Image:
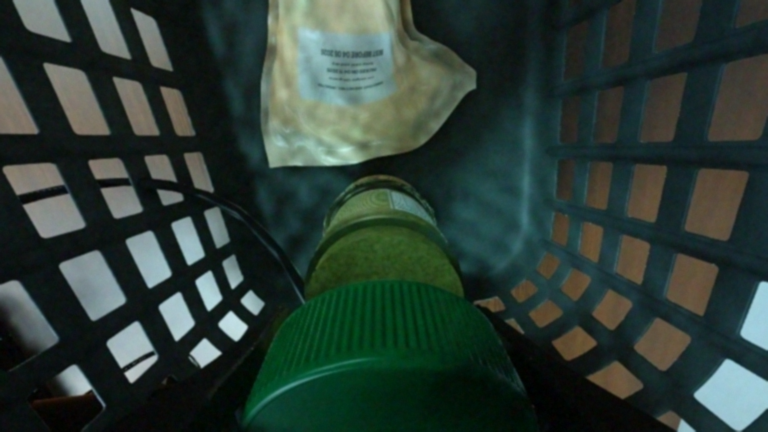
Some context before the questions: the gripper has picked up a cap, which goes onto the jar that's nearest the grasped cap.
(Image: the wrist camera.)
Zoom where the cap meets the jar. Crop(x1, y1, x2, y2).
crop(260, 42, 650, 432)
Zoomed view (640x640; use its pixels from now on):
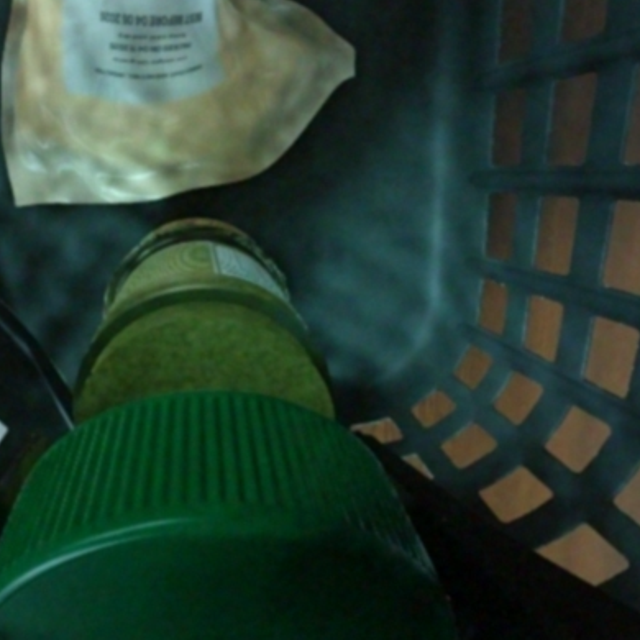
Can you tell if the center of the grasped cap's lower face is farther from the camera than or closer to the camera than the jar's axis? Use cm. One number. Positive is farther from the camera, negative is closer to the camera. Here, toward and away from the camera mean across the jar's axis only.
0.45
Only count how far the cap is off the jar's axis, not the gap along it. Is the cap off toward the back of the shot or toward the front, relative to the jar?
Toward the back
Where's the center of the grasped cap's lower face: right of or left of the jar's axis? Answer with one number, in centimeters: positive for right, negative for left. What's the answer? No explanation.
-0.02
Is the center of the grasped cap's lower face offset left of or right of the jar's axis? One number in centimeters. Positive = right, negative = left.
-0.02
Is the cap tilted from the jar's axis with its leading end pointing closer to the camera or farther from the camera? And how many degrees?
Closer, 6.2°
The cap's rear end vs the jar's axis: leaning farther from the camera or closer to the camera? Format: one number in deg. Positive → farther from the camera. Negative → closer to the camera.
6.2
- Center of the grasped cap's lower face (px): [207, 539]
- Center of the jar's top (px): [205, 440]
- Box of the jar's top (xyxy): [73, 318, 337, 541]
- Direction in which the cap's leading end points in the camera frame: [-0.02, -0.39, 0.92]
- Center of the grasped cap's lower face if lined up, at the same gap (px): [207, 519]
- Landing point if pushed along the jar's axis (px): [205, 457]
